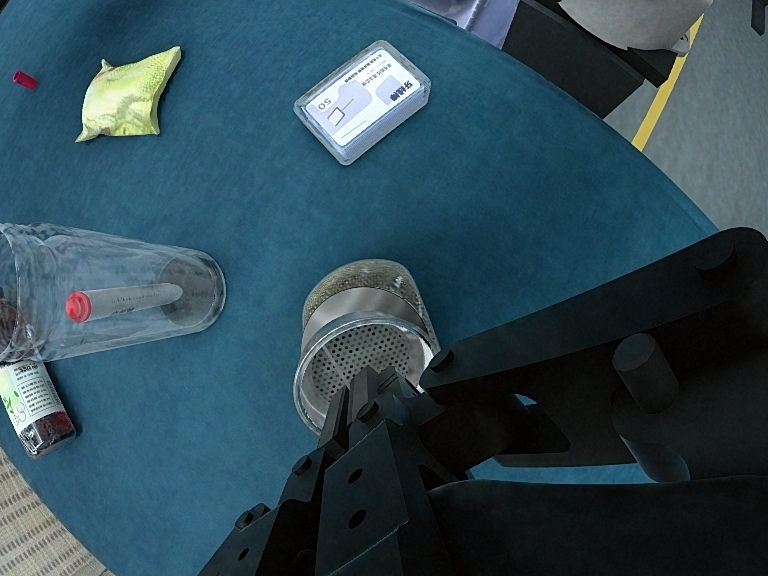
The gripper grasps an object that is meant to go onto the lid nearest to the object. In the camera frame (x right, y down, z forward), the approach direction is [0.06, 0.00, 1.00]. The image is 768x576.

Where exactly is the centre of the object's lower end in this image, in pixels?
[361, 367]
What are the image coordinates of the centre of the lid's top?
[364, 352]
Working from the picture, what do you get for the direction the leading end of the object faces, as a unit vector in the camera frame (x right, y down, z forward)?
[-0.28, -0.31, 0.91]
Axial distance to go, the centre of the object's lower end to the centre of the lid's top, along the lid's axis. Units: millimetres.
Unclear when looking along the axis: about 36 to 56 mm. A look from the side would settle it.
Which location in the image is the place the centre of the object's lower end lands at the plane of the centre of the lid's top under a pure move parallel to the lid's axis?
[373, 348]
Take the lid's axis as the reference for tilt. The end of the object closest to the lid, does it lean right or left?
It leans left.
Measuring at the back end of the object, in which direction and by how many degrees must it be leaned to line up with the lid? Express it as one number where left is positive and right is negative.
+19°
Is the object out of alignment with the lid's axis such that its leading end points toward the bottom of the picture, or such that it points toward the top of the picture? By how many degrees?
up, 18°
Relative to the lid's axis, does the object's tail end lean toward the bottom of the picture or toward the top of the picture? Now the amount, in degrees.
down, 18°
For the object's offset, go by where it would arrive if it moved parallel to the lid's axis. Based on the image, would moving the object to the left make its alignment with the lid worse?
No
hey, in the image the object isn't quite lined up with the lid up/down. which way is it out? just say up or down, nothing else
up
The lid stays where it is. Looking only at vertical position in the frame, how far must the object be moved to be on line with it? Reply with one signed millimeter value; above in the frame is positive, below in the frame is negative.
-2.3 mm
